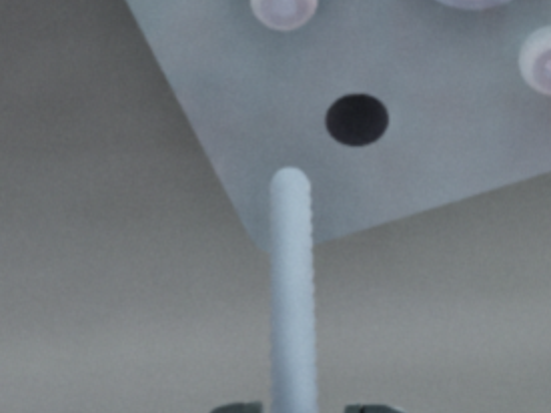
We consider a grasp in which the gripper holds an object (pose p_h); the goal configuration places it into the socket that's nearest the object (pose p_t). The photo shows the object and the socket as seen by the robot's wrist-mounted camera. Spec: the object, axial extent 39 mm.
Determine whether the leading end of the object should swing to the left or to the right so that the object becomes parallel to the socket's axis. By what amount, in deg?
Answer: 0°

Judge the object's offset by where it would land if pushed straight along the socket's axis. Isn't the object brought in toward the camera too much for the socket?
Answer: Yes

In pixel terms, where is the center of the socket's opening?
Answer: (357, 120)

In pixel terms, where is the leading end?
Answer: (289, 181)

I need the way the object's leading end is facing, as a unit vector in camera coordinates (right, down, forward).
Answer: [-0.03, -0.51, 0.86]

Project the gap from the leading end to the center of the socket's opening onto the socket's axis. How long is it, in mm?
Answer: 14.3 mm

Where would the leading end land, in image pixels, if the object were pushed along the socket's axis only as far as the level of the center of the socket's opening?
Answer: (288, 90)

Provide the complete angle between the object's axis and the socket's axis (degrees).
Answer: 1°
